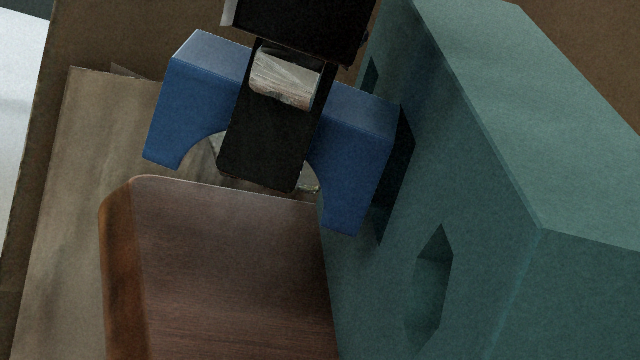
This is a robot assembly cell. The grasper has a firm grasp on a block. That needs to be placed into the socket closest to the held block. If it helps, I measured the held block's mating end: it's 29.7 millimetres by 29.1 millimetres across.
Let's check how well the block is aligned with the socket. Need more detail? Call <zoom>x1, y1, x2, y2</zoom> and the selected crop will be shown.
<zoom>150, 10, 500, 360</zoom>
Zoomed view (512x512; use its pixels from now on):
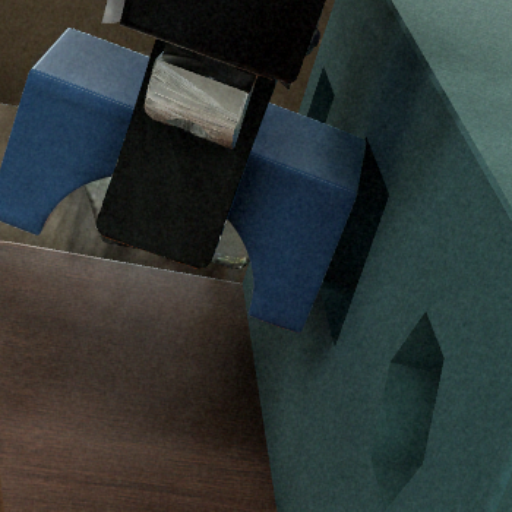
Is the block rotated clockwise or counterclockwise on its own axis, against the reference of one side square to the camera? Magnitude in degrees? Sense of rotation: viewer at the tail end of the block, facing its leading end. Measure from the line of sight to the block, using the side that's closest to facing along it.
clockwise, 22°
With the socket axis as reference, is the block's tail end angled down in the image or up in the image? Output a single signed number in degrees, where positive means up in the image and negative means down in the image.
6
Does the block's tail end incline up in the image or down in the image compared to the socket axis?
up
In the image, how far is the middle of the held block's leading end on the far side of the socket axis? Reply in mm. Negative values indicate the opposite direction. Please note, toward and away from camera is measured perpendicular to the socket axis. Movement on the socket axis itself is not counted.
-0.4
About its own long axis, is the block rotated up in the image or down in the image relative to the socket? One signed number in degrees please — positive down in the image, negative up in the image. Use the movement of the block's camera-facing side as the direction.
3
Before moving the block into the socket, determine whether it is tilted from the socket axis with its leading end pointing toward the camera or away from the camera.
toward
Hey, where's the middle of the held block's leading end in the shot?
[335, 235]
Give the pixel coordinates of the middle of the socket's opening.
[350, 238]
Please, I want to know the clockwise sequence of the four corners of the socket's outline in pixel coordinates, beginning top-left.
[365, 135], [389, 194], [334, 347], [316, 277]
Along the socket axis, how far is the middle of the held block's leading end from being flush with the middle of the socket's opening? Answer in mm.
3.1 mm
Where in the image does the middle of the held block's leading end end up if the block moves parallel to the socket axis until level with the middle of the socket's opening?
[351, 239]
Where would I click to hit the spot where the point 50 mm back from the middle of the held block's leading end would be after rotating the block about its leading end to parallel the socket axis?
[69, 168]
